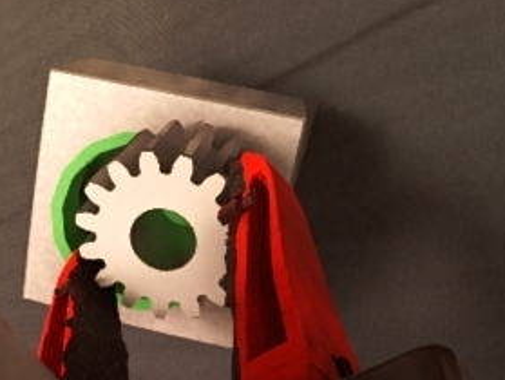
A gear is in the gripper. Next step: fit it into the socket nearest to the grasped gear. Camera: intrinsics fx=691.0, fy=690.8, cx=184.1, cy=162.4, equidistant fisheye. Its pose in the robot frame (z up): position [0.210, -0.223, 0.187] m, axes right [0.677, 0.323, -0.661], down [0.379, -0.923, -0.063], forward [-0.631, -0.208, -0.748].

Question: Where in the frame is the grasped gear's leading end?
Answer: [187, 198]
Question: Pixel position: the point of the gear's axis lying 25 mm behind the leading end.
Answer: [163, 239]
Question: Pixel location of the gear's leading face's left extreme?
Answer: [108, 193]
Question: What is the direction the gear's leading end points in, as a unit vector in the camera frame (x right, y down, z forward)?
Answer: [0.22, -0.32, 0.92]
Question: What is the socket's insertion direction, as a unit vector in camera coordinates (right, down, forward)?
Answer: [0.15, -0.22, 0.96]
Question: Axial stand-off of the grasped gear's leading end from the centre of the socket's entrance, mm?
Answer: 3.1 mm
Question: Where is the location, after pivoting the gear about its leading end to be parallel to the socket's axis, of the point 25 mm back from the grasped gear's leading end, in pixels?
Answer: [170, 228]
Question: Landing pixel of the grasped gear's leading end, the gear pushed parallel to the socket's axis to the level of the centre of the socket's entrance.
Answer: [189, 195]
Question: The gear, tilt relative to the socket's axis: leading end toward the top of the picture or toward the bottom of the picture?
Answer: Up
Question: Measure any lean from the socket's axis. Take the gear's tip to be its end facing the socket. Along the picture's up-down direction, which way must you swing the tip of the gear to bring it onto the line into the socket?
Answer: Downward
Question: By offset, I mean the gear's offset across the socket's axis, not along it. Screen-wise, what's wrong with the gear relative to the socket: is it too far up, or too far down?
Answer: It's too far up on the screen.
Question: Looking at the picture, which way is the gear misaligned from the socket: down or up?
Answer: Up
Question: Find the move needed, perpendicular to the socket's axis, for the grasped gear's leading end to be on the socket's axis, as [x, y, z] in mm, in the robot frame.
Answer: [-8.3, -12.5, 5.3]
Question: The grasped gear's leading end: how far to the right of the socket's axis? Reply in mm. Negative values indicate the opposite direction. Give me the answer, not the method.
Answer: 13.3
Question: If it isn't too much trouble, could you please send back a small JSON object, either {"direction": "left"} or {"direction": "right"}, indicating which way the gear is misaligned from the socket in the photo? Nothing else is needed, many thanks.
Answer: {"direction": "right"}
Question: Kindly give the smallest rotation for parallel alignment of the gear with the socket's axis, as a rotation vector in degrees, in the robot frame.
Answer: [-6, 2, 4]
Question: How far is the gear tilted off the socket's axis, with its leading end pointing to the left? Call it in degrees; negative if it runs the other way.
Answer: -4
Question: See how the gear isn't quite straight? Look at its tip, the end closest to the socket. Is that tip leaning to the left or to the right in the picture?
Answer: Right
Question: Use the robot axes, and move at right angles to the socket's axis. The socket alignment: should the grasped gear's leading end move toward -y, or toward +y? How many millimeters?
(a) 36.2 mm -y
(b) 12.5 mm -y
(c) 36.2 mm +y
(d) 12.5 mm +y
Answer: b
